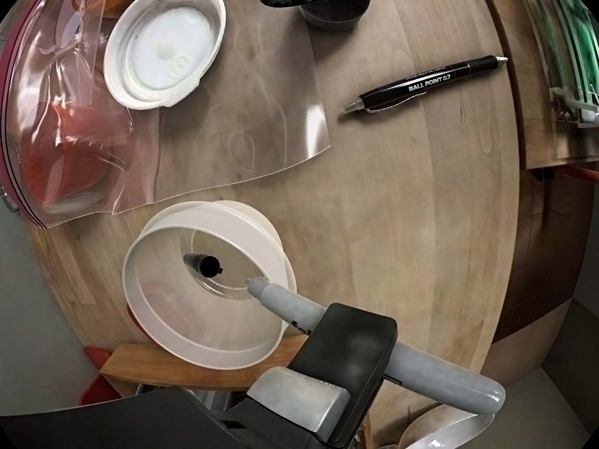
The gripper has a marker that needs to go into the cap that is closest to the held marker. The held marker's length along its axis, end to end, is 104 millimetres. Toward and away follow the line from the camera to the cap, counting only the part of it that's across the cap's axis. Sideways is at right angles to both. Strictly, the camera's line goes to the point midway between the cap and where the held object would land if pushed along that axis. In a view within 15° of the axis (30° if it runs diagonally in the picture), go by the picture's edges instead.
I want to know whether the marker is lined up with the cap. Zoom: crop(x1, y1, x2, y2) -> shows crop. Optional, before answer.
crop(160, 230, 320, 390)
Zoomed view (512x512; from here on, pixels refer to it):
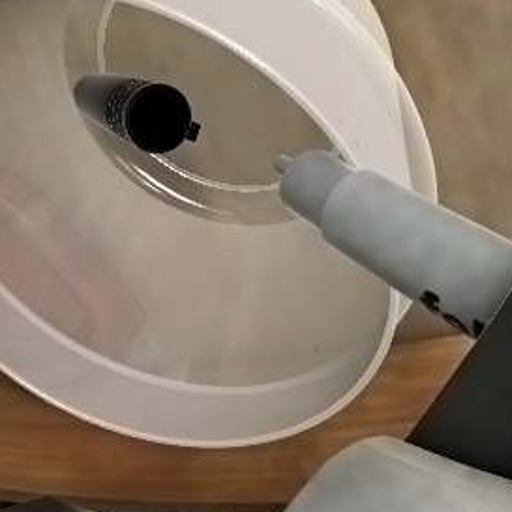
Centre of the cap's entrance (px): (159, 119)
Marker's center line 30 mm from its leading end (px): (431, 255)
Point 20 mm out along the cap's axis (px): (203, 135)
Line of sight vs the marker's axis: 42 degrees
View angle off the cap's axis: 20 degrees
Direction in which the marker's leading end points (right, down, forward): [-0.72, -0.20, 0.67]

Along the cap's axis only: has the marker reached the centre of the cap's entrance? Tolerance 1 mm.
No
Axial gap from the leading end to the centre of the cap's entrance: 35 mm
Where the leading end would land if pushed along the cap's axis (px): (184, 129)

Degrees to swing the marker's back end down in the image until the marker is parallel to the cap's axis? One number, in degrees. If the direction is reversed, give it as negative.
-9

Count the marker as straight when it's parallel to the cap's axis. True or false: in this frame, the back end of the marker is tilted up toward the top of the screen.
False

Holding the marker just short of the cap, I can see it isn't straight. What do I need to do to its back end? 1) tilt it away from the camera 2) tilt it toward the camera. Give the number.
2

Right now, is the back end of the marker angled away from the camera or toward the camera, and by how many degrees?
Away from the camera, 12 degrees

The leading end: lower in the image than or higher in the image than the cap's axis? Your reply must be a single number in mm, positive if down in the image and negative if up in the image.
0

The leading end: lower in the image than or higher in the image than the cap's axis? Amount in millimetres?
0 mm

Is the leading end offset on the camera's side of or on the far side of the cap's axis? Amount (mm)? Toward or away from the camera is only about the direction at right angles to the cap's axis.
Far side, 5 mm

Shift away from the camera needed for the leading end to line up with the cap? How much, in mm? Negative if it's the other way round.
-5
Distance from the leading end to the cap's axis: 5 mm
